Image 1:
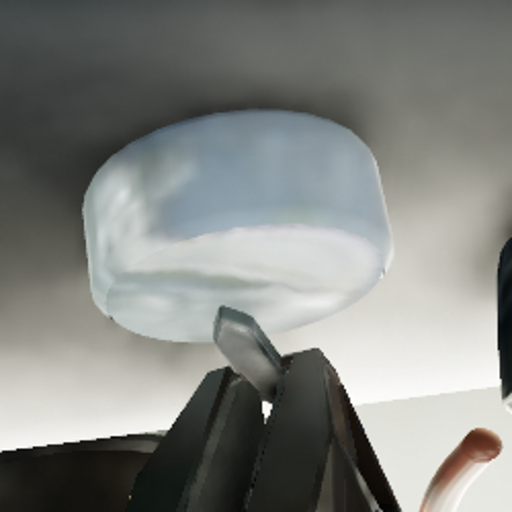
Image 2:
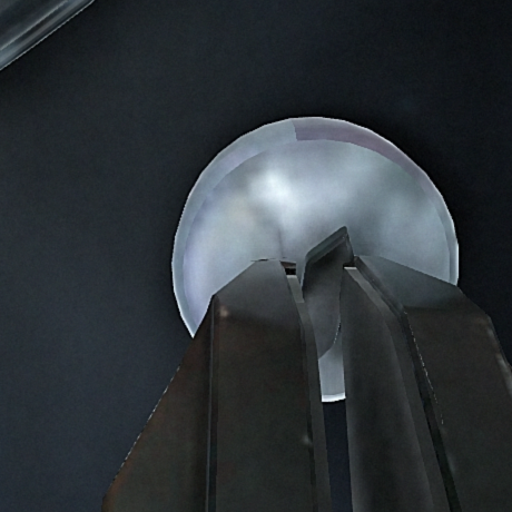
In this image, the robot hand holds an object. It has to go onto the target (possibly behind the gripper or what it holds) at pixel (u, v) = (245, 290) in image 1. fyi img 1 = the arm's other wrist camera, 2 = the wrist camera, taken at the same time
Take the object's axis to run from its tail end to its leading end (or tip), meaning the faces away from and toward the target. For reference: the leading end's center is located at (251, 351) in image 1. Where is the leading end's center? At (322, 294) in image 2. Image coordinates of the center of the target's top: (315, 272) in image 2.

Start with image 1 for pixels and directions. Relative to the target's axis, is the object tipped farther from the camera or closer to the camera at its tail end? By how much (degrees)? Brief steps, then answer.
If it were straight, the object would be seen about 71° from end-on
It's seen about 56° from end-on
Its tail end leans 71 - 56 = 15° closer to the camera, so its leading end points farther from the camera
=> 15° closer

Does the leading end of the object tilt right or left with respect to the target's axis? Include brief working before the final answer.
Leading end at (251, 351)
10 mm back along its center line: (251, 425)
If it were straight, that would be at (264, 432)
The difference has a component of 11.6 px left
At about 8.85 px/mm, that's 11.6 / 8.85 = 1.3 mm
Its tail end leans asin(1.3 / 10) = 7° that way, so its leading end points right
=> Right

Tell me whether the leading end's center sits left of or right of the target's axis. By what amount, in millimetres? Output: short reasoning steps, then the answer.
Leading end at (251, 351), target at (245, 290)
Gap along the axis ≈ 7.8 mm
Pushed straight on, it lands at (242, 290)
Its miss has a component of 3.5 px left
Scale that way ≈ 8.32 px/mm
Offset = 3.5 / 8.32 = 0.4 mm
=> 0.4 mm left
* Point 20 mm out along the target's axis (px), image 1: (270, 451)
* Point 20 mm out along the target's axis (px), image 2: (330, 322)
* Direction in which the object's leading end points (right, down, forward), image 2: [0.02, -0.52, 0.85]
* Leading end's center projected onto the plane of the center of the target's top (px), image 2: (317, 276)

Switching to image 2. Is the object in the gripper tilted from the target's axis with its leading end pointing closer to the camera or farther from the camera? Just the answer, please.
Closer
